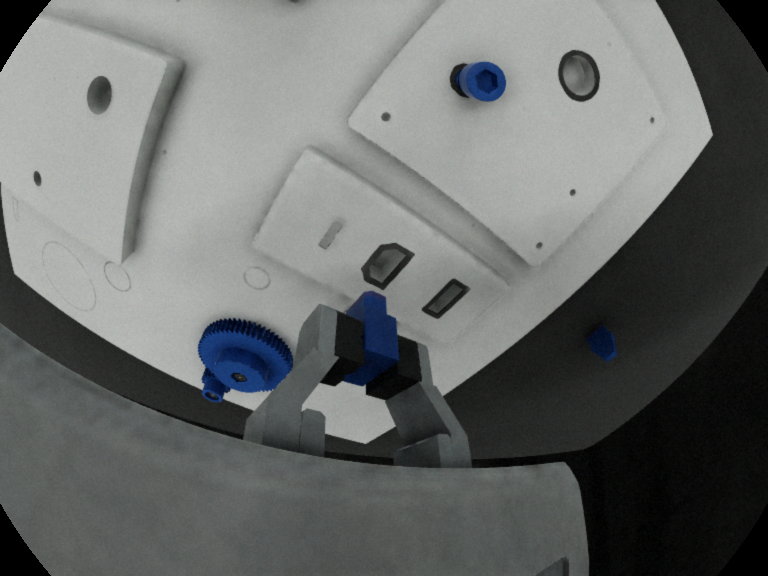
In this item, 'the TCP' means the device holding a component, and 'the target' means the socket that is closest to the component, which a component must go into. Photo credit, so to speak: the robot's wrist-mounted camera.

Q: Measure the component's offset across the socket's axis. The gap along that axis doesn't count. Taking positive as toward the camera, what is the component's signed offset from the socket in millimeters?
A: +1 mm

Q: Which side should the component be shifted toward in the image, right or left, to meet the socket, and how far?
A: Right, 9 mm

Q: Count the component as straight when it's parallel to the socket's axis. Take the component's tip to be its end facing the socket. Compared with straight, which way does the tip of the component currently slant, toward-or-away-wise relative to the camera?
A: Toward the camera
